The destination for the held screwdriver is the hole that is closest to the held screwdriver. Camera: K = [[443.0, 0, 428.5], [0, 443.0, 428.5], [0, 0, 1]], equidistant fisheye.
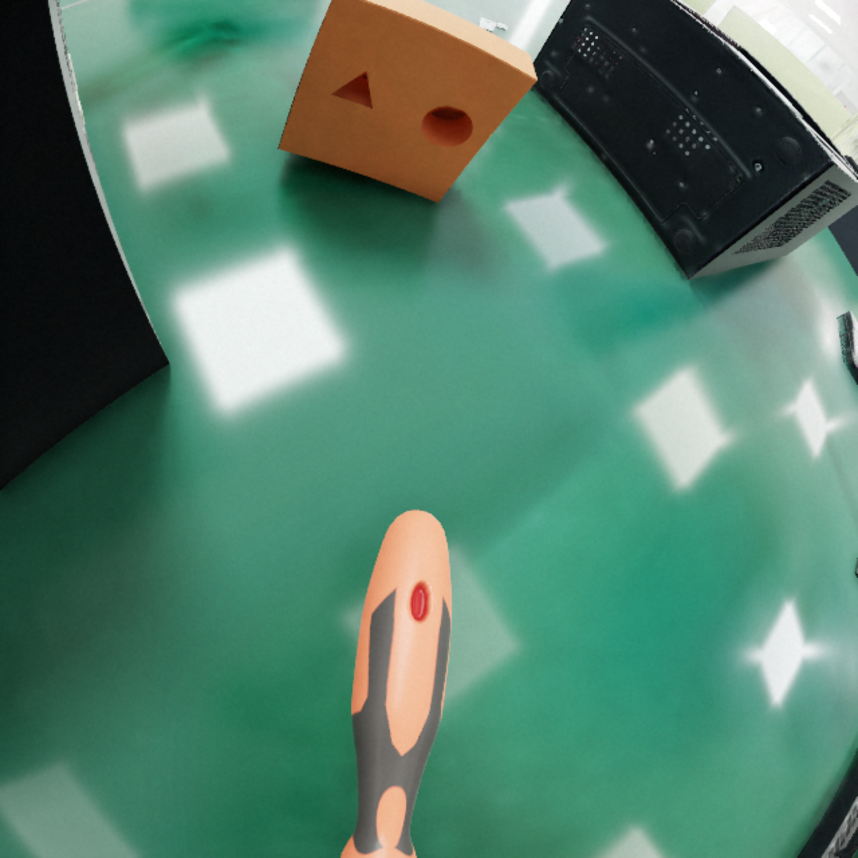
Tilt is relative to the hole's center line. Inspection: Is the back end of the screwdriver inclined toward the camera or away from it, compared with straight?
The back end is inclined 19° toward the camera.

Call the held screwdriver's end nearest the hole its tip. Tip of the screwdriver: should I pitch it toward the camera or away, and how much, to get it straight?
Toward, 19°

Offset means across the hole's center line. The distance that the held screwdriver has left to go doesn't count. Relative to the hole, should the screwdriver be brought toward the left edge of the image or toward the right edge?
It should be brought toward the right edge.

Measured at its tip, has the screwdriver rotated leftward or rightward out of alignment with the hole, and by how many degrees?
Rightward, 3°
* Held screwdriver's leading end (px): (418,513)
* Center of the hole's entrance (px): (447,127)
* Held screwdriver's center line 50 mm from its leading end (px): (400,678)
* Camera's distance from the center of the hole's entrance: 25.4 cm
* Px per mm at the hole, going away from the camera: 1.5
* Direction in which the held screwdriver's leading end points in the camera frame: [0.09, -0.79, 0.61]
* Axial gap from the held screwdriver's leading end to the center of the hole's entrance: 197 mm
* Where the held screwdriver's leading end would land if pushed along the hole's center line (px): (442,126)
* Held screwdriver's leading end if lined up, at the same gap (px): (427,513)
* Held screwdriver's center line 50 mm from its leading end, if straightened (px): (409,675)
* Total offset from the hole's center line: 3 mm
